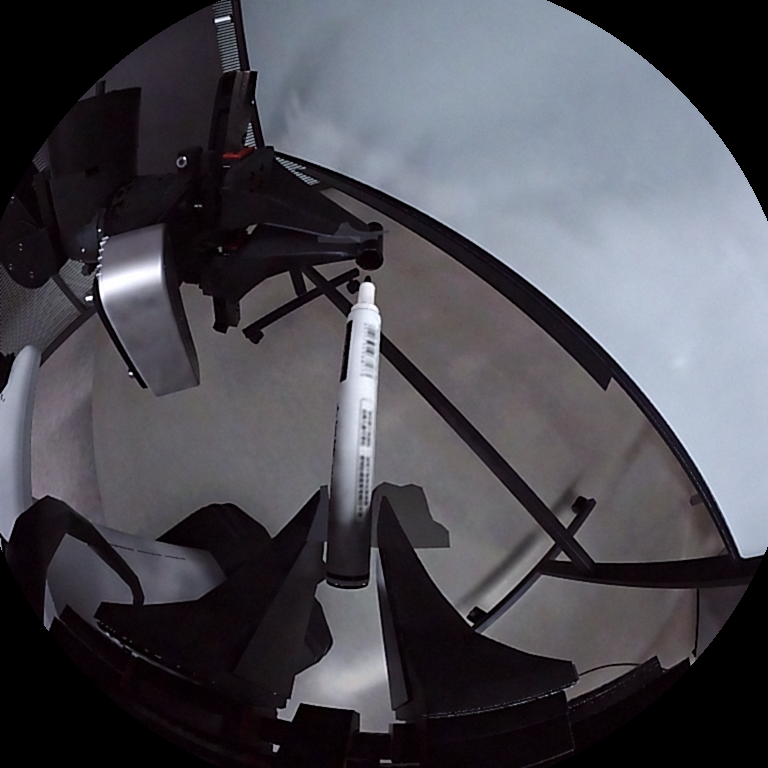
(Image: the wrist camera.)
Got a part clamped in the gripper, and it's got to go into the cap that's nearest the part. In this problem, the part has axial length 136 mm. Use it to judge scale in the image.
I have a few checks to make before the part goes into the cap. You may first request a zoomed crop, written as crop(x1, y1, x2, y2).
crop(320, 230, 420, 330)
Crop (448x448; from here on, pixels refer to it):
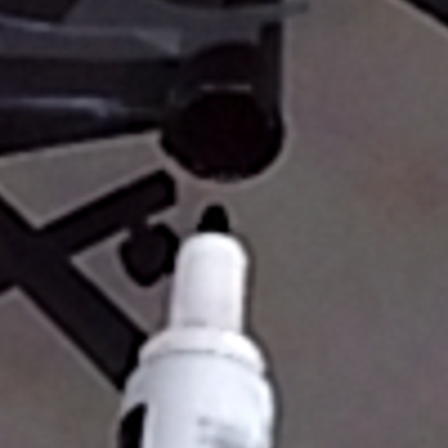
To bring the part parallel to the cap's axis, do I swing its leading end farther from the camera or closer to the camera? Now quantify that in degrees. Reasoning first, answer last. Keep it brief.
If it were straight, the part would be seen about 36° from end-on
It's seen about 46° from end-on
Its back end leans 46 - 36 = 10° farther from the camera, so its leading end points closer to the camera
So: 10 degrees farther
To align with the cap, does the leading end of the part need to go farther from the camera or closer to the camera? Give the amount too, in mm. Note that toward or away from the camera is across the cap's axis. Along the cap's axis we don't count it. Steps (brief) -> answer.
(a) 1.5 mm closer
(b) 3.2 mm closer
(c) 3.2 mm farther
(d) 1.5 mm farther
Leading end at (216, 206), cap at (223, 134)
Gap along the axis ≈ 10.3 mm
Pushed straight in, it lands at (222, 156)
Its miss has a component of 22.3 px farther from the camera
Scale that way ≈ 6.92 px/mm
Offset = 22.3 / 6.92 = 3.2 mm
So: b
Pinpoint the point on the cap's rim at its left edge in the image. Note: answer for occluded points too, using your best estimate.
(173, 129)
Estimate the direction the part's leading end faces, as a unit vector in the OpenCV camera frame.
[0.04, -0.92, 0.39]
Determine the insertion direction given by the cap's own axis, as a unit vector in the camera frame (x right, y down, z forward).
[0.03, -0.84, 0.54]
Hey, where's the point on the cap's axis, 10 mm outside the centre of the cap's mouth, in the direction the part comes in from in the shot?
(217, 181)
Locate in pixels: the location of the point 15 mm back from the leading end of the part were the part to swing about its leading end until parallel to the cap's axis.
(205, 289)
